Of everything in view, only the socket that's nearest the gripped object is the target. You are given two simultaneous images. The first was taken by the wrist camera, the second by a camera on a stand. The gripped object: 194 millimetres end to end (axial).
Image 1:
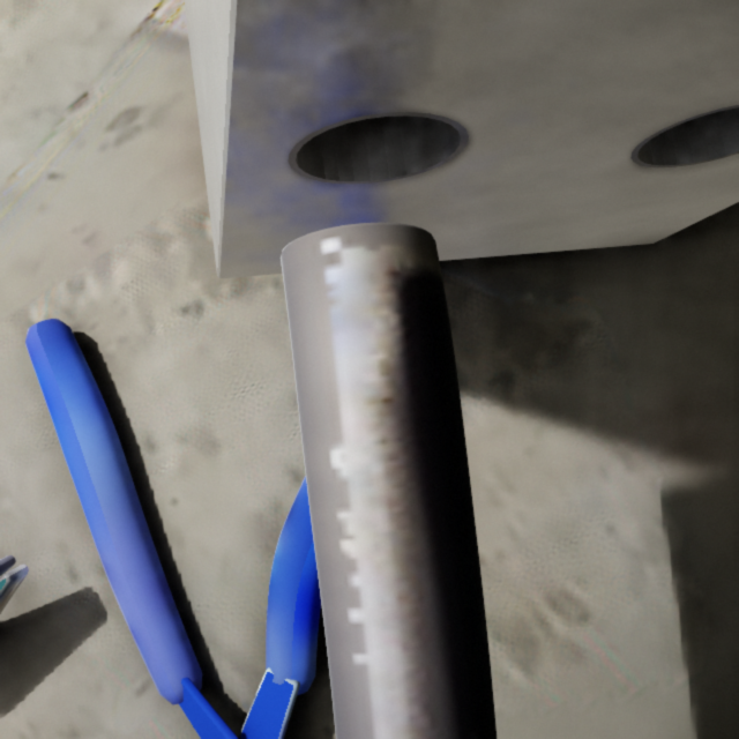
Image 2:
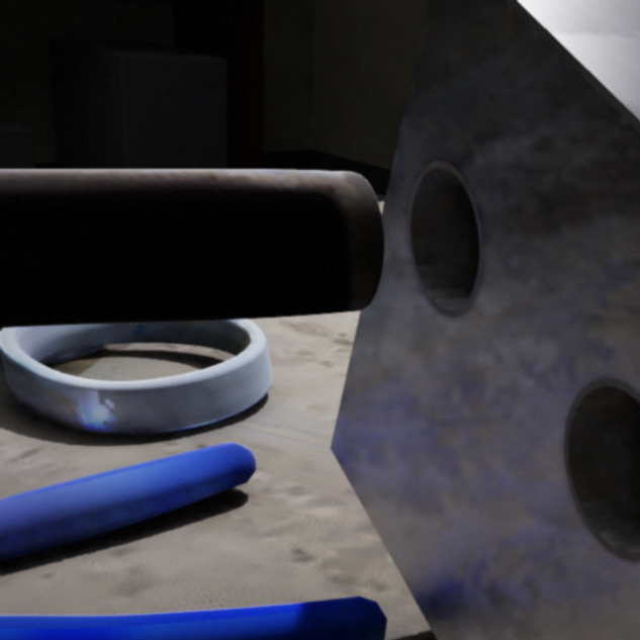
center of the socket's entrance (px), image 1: [378, 152]
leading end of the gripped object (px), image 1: [357, 243]
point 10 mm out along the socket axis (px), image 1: [390, 235]
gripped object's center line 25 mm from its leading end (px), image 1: [384, 454]
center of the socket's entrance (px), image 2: [443, 240]
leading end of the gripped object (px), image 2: [360, 242]
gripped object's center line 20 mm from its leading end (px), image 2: [203, 244]
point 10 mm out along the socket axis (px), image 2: [373, 240]
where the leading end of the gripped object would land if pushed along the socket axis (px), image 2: [428, 242]
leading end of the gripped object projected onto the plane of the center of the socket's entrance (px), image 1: [346, 162]
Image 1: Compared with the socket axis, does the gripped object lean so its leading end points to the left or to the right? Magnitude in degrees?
1° right
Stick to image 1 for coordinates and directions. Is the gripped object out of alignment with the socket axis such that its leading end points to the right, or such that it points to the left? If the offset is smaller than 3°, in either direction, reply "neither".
neither
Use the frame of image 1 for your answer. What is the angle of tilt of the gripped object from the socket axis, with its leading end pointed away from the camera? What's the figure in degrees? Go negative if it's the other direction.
-1
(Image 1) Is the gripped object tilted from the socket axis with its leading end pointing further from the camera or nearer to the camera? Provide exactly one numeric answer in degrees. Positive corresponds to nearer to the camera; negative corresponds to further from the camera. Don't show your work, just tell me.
1
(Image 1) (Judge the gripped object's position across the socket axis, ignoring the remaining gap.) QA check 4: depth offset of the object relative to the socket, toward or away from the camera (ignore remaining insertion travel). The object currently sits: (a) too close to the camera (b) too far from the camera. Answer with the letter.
b
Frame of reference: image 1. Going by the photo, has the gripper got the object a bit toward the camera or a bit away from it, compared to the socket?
A bit away from the camera, 1.5 mm.
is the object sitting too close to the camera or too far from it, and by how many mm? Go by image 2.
too far from the camera, 4.3 mm
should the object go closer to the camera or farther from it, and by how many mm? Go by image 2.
closer to the camera, 4.3 mm
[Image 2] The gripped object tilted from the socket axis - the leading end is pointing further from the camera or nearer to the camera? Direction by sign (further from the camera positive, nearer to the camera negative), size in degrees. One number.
-1
